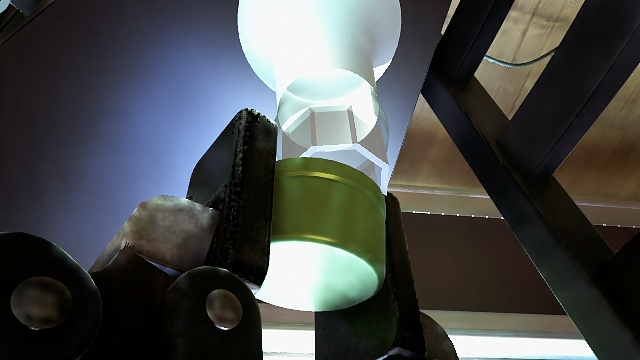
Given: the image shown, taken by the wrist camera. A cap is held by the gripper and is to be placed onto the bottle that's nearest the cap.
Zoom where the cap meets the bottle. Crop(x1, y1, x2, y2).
crop(180, 40, 490, 350)
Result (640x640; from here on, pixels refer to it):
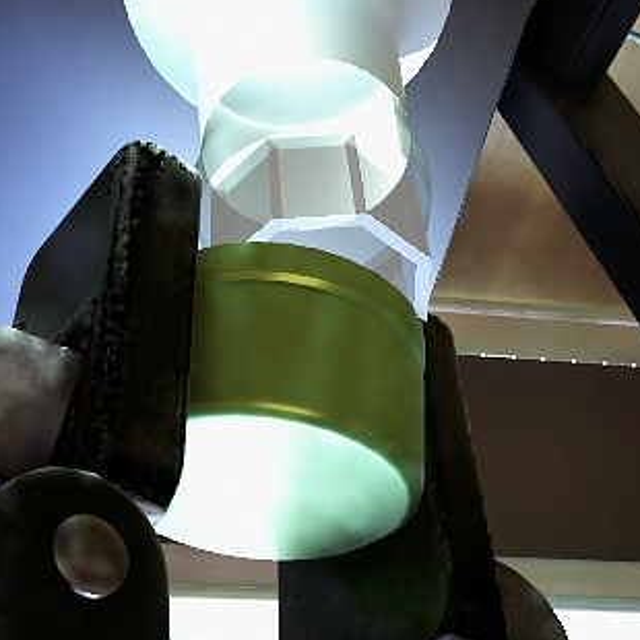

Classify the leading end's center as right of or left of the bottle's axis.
left

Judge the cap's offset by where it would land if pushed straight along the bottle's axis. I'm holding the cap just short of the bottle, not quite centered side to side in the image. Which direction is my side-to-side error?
Leftward.

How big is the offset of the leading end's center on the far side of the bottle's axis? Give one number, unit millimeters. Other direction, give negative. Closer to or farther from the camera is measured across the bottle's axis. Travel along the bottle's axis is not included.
-1

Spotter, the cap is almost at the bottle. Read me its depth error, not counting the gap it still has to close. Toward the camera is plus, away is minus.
+1 mm

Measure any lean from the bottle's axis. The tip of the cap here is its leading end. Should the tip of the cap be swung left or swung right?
It should be swung left.

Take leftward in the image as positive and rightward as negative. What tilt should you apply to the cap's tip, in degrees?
7.9°

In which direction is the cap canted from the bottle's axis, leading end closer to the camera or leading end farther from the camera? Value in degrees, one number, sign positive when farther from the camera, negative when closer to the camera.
-7.2

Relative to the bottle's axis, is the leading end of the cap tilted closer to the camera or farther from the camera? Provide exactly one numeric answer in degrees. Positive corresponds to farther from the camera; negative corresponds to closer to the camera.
-7.2
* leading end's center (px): (274, 338)
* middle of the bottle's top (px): (321, 299)
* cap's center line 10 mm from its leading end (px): (264, 432)
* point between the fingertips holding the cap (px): (247, 290)
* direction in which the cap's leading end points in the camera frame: [0.08, -0.78, 0.62]
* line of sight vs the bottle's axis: 44.8°
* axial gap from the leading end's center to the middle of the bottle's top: 6 mm
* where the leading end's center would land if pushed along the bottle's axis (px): (272, 296)
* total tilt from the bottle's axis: 10.7°
